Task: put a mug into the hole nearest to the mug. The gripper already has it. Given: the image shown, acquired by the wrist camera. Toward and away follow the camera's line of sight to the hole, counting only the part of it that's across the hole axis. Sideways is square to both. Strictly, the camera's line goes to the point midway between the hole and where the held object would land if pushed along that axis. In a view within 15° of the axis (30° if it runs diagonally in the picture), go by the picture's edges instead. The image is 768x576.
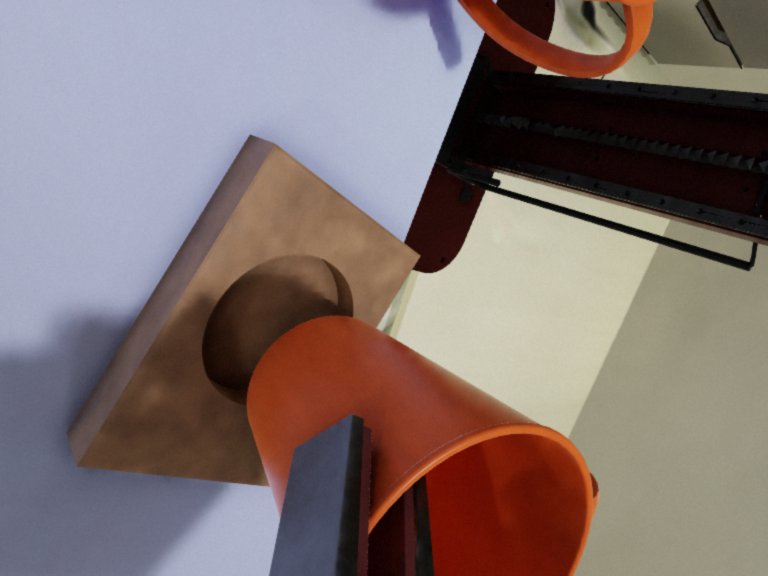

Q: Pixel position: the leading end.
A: [326, 390]

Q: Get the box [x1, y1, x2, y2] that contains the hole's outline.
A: [202, 254, 353, 405]

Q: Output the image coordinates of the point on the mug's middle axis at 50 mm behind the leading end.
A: [377, 453]

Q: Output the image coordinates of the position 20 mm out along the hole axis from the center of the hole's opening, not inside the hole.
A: [309, 354]

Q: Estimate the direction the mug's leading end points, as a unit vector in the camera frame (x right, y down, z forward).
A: [-0.46, -0.26, 0.85]

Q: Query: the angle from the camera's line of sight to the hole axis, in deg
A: 40°

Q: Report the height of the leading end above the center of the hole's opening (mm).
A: 18.1 mm

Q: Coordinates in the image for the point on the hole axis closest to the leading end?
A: [306, 352]

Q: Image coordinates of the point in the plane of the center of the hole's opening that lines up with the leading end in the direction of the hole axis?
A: [304, 369]

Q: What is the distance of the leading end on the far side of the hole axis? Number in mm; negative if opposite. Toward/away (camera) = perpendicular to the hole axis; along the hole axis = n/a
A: +23.5

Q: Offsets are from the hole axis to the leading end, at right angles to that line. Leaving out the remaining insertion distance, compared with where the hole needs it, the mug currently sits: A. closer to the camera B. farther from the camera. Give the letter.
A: B

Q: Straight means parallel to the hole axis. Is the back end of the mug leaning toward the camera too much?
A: Yes

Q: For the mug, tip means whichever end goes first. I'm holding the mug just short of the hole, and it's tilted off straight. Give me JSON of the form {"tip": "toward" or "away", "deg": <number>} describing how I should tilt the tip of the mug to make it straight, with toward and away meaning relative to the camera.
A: {"tip": "toward", "deg": 14}
